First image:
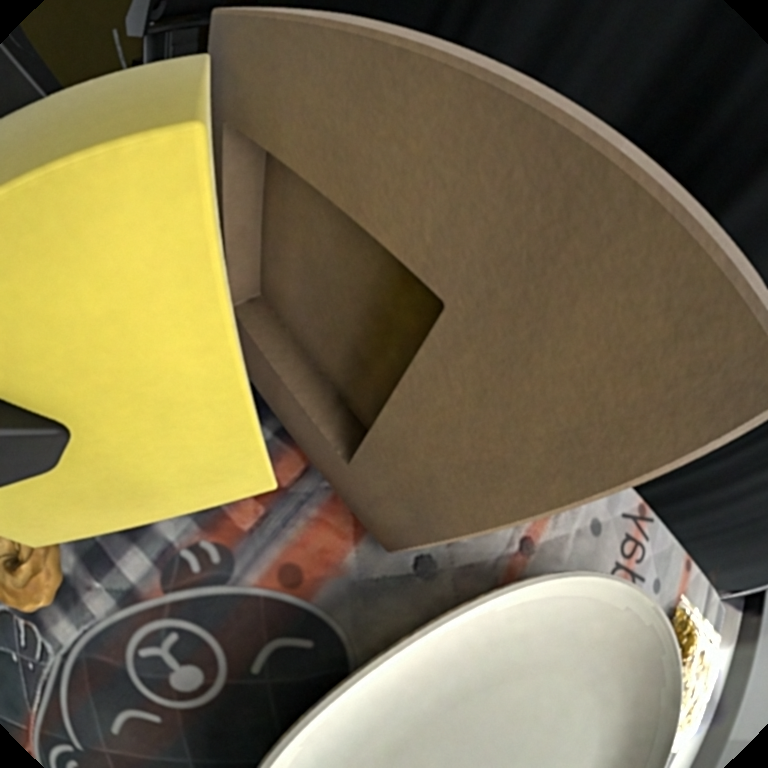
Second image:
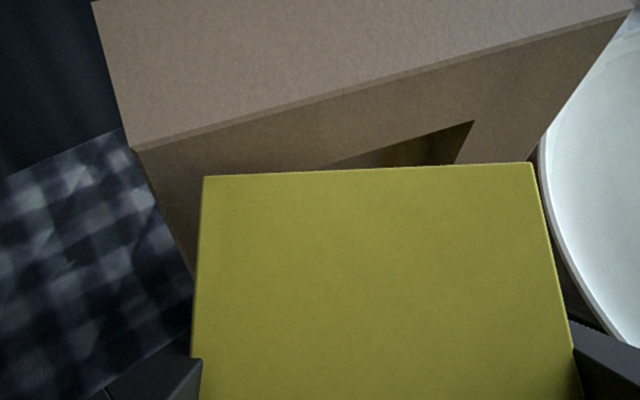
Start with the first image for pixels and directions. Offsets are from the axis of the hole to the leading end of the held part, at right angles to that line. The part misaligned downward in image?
No
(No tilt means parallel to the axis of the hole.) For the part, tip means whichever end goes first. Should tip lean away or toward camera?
away
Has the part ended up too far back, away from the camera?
No
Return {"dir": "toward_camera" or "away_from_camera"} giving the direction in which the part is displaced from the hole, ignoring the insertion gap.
{"dir": "toward_camera"}
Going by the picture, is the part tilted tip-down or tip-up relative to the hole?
tip-down
